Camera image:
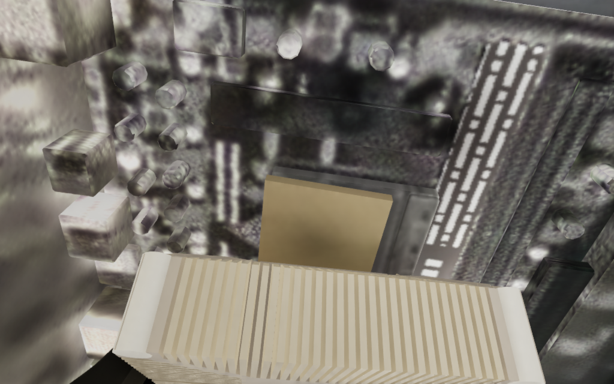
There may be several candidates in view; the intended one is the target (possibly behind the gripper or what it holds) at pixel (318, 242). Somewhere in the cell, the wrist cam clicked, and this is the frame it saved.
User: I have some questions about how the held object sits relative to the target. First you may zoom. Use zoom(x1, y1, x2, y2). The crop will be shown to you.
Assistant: zoom(90, 4, 470, 384)
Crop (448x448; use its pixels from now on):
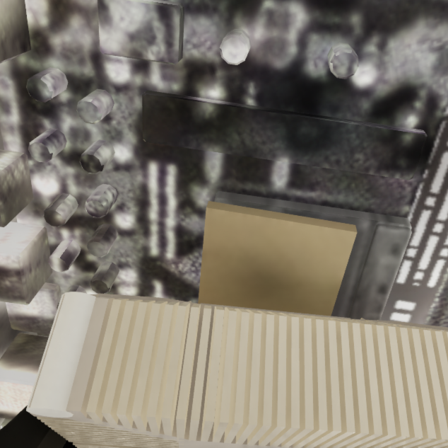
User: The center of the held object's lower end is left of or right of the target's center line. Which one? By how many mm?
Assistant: left, 0.1 mm
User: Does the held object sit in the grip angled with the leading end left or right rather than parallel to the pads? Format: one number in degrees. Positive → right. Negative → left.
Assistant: 0
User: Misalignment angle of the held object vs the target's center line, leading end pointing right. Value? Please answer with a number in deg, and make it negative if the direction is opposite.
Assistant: -2
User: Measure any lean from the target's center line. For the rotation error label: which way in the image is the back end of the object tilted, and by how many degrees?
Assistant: Right, 2°
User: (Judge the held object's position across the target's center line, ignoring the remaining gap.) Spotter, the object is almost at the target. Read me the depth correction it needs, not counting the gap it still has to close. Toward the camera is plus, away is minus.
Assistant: -0.8 mm
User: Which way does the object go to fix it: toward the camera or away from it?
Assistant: Away from the camera, 0.8 mm.
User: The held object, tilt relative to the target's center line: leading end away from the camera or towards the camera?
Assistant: towards
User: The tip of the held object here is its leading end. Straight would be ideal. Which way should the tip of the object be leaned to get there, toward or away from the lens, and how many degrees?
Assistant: Away from the lens, 25°
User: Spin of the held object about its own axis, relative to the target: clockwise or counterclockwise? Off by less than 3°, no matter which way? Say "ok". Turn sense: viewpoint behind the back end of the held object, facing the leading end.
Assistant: ok
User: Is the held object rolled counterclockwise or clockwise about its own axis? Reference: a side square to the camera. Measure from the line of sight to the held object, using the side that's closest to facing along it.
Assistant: clockwise
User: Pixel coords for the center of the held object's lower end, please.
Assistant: [265, 335]
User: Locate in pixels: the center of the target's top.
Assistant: [269, 281]
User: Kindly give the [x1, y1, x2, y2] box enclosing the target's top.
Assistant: [194, 206, 358, 343]
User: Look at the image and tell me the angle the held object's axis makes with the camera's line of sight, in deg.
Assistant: 70°
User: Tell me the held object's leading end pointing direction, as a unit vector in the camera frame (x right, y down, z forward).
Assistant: [0.05, -0.83, 0.56]
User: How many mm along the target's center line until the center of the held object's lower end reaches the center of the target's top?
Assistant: 21.5 mm
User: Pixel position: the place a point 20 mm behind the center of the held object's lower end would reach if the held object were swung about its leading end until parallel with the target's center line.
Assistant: [260, 407]
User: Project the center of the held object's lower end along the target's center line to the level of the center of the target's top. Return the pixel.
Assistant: [269, 278]
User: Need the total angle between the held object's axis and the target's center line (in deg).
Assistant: 25°
